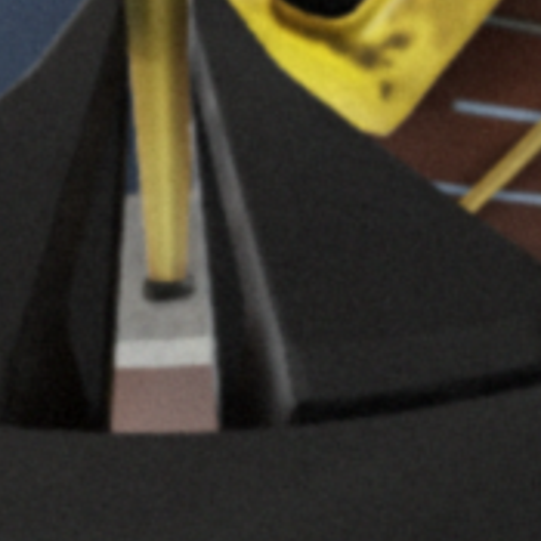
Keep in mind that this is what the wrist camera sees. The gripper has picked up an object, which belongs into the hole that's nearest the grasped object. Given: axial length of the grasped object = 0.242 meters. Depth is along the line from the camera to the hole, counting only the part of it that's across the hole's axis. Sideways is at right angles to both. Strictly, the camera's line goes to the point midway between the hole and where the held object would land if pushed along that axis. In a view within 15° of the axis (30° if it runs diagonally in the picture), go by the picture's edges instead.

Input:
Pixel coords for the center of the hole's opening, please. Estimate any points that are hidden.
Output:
x=169, y=286
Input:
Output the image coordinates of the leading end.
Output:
x=167, y=273
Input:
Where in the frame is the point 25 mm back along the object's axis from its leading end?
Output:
x=166, y=243
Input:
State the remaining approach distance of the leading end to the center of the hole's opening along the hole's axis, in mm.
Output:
13.6 mm
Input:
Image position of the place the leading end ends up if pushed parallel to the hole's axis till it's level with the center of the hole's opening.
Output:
x=178, y=294
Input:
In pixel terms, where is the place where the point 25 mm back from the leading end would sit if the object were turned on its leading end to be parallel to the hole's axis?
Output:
x=144, y=227
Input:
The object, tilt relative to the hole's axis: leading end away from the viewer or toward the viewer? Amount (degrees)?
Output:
15.2 deg away
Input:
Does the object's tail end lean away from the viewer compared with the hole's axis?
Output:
no
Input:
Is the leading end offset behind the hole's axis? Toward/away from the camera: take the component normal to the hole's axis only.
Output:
no
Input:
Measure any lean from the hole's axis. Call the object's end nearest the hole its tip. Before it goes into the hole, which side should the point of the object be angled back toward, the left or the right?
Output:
It should be angled back toward the right.
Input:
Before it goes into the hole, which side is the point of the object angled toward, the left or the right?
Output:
It's angled toward the left.
